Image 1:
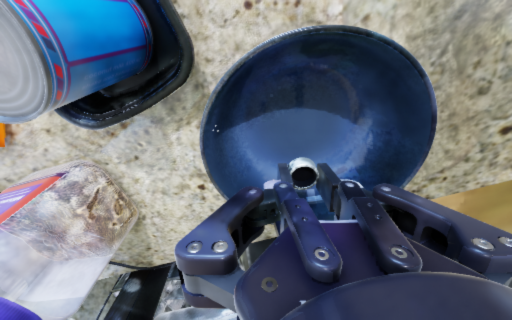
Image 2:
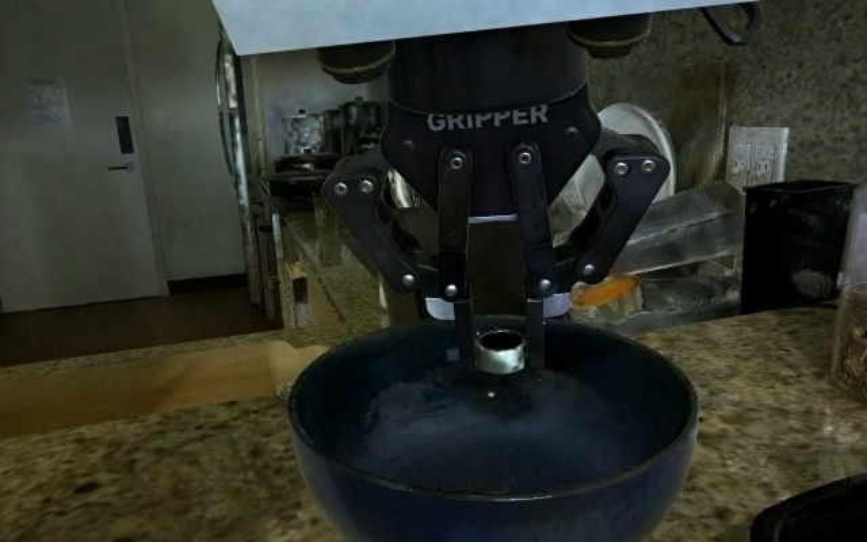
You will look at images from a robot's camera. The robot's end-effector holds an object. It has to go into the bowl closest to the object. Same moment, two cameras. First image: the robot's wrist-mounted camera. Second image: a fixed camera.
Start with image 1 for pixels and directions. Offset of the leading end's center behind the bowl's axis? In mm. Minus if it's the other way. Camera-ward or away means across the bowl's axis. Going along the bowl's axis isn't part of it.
7.5

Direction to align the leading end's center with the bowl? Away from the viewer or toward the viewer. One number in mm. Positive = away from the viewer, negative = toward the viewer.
-7.5

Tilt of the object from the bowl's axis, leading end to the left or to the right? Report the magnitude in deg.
left, 4°

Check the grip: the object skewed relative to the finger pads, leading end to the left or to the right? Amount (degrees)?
0°
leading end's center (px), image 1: (301, 170)
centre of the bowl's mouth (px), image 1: (310, 157)
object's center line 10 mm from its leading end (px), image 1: (303, 176)
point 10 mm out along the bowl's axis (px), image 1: (312, 164)
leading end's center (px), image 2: (502, 361)
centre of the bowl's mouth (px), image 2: (487, 377)
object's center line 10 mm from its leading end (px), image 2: (501, 342)
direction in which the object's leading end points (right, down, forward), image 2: [0.09, 0.94, 0.34]
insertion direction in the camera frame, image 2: [0.04, 0.97, 0.25]
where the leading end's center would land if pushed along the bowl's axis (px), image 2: (502, 368)
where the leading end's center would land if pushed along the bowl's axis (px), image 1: (300, 167)
